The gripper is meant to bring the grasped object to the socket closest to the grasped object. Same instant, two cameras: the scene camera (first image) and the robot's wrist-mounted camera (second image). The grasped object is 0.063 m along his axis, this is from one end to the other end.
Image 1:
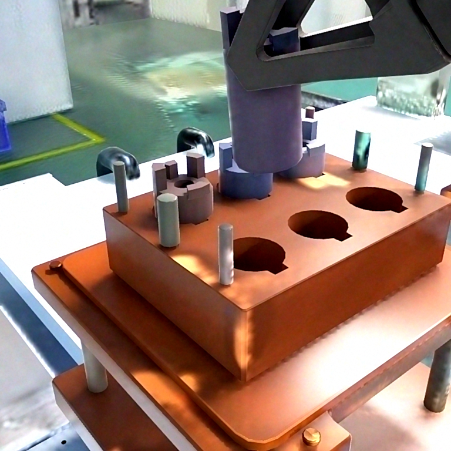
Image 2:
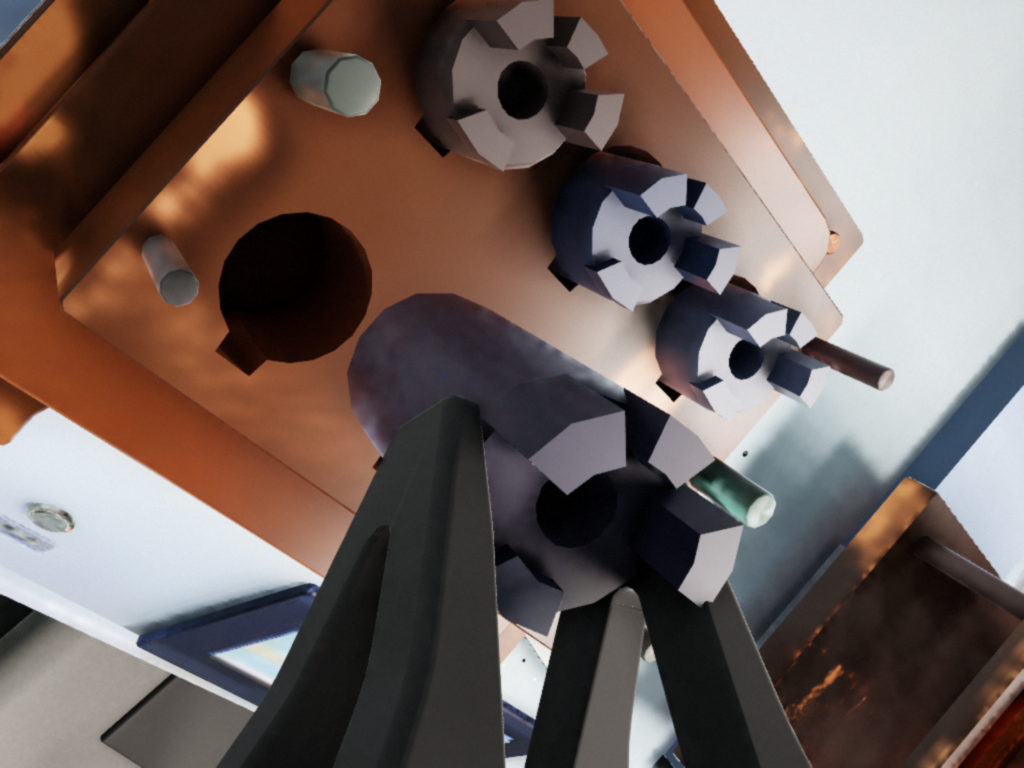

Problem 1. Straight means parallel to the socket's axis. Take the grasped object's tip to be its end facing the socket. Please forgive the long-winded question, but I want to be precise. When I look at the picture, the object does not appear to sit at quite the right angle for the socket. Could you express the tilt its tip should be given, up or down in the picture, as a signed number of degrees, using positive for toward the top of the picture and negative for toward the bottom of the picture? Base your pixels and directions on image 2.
+4°
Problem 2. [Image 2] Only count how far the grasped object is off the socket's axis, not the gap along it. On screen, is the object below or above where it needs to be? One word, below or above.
below
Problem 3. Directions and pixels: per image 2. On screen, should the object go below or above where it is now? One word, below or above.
above
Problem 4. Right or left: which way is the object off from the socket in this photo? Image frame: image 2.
It's off to the right.
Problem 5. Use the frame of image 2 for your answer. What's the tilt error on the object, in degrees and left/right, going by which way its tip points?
4° right
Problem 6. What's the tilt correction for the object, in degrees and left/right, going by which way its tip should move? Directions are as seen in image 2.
4° left
